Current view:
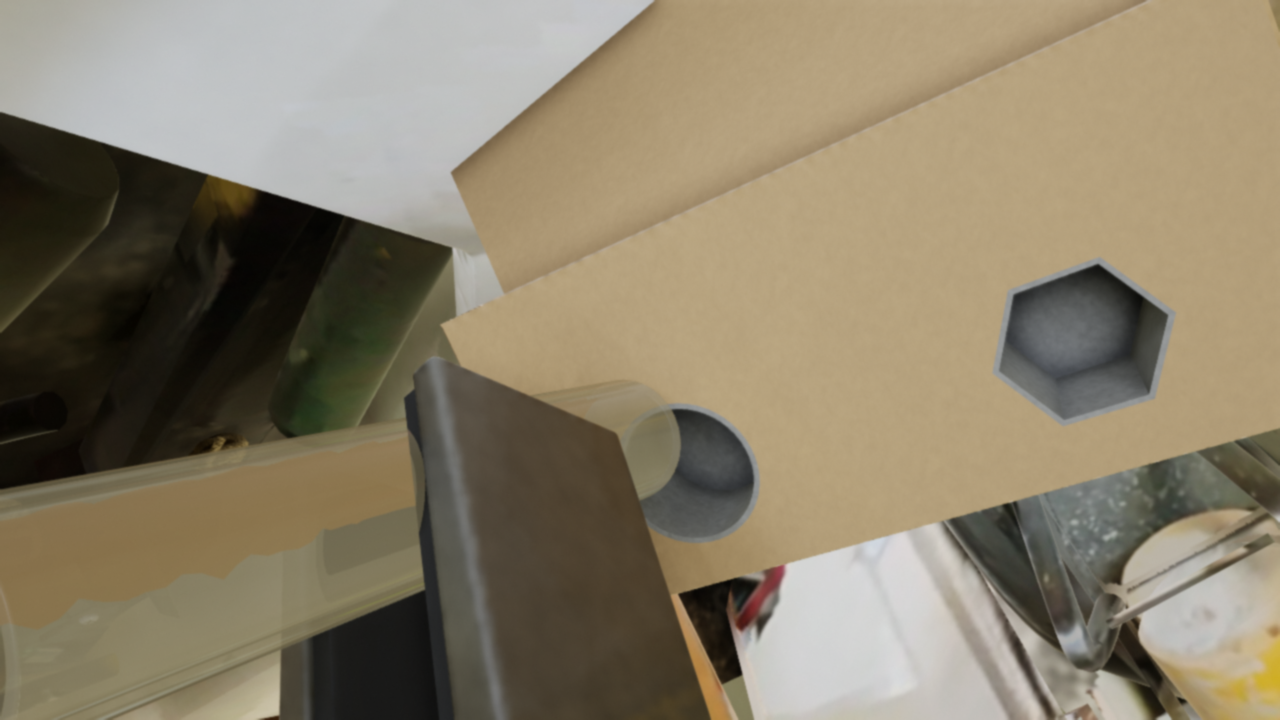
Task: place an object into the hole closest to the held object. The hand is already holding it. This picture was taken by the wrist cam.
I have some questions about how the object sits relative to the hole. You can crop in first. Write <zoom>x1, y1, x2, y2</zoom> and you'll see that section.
<zoom>340, 150, 910, 720</zoom>
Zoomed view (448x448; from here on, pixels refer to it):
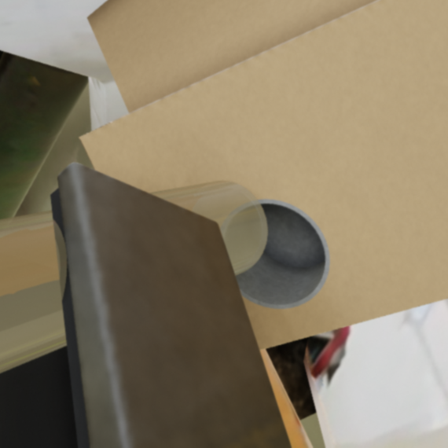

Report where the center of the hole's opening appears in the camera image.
x=271, y=255

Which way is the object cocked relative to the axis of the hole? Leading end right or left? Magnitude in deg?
Right, 9 degrees

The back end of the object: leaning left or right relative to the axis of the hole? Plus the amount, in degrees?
Left, 9 degrees

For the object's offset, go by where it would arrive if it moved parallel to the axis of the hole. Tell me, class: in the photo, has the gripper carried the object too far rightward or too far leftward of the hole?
It has carried it too far leftward.

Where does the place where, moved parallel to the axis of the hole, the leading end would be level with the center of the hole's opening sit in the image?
x=231, y=221

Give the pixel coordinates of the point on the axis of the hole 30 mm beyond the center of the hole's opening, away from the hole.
x=222, y=322

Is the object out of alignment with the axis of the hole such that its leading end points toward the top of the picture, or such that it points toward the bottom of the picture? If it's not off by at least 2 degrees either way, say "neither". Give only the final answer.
Down

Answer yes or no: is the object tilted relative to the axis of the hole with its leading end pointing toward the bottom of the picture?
Yes

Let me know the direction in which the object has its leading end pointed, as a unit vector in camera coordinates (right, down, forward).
[0.47, -0.07, 0.88]

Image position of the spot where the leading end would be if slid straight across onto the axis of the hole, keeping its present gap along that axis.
x=266, y=262

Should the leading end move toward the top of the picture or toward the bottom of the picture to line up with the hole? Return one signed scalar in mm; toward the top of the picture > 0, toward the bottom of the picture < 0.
-6.3

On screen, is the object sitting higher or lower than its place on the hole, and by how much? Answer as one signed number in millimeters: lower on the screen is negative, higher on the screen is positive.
+6.3 mm

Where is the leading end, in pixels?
x=225, y=227

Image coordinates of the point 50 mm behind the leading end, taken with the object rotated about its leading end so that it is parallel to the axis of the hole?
x=108, y=350

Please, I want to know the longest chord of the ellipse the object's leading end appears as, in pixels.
95 px

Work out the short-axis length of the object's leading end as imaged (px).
82 px

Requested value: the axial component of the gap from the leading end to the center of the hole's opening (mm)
3.7 mm

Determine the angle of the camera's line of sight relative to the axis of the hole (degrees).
28 degrees

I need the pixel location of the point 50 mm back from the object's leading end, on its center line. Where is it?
x=60, y=276
